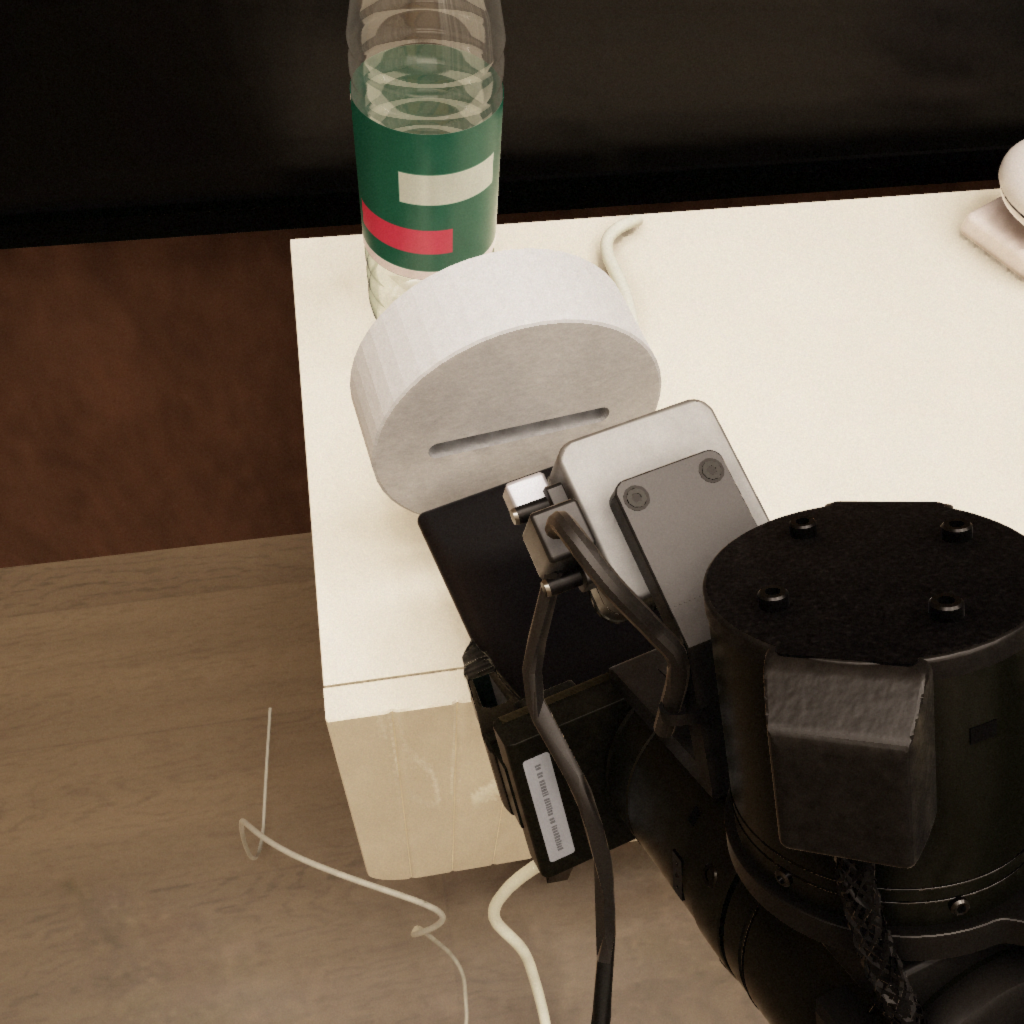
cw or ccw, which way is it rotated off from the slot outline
ccw
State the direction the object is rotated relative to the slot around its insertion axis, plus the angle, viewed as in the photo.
counterclockwise, 3°
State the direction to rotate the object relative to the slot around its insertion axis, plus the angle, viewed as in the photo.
clockwise, 3°
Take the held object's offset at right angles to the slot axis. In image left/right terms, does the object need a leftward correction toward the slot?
No
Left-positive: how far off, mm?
15.6 mm
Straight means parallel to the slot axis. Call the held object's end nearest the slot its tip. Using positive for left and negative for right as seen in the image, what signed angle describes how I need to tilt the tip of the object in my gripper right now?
-6°
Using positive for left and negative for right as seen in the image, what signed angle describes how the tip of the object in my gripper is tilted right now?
6°
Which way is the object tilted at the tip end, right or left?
Left
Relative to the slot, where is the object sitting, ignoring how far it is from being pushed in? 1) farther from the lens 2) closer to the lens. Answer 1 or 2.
1
